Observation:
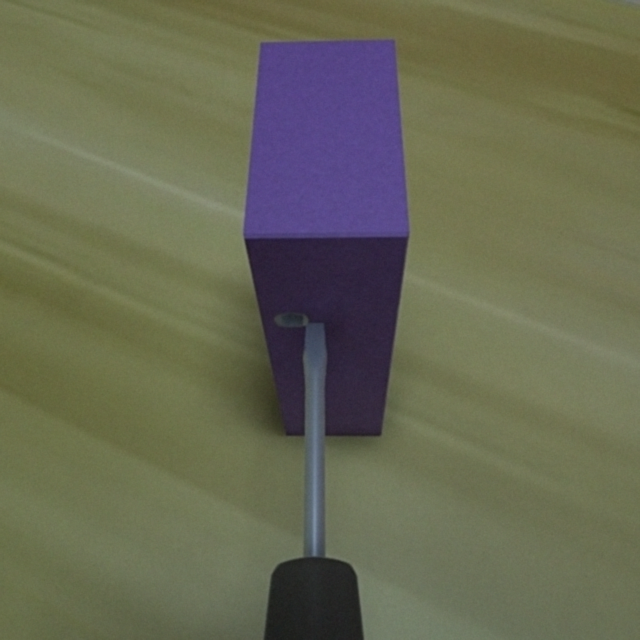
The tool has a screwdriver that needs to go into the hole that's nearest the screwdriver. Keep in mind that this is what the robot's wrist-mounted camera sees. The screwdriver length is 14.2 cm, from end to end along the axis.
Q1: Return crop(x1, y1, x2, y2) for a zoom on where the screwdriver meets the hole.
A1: crop(180, 270, 420, 510)
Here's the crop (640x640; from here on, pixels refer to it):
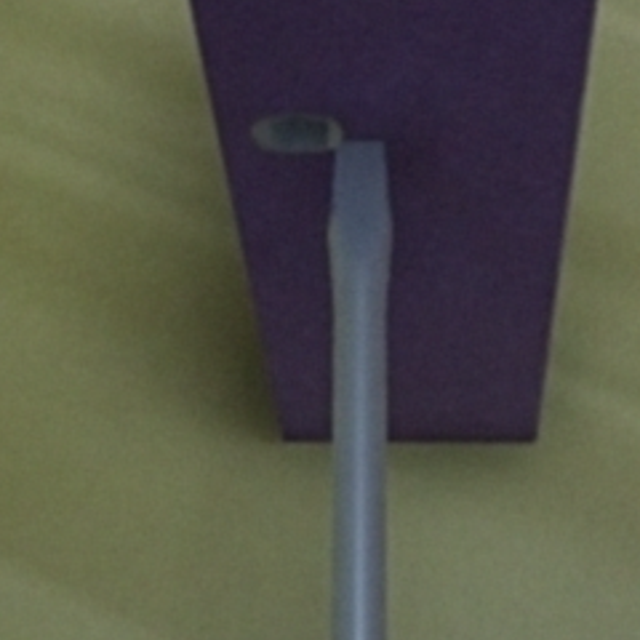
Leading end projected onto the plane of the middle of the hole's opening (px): (361, 116)
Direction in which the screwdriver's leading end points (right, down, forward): [0.00, -0.80, 0.60]
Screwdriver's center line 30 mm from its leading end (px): (359, 532)

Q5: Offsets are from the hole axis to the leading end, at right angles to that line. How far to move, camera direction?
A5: 2.7 mm away from the camera.

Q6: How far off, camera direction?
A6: 2.7 mm too close to the camera.
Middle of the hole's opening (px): (296, 133)
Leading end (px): (360, 144)
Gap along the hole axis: 2.3 mm

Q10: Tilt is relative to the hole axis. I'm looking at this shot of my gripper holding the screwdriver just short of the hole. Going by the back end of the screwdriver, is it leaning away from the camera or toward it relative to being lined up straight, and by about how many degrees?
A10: Toward the camera, 6.0°
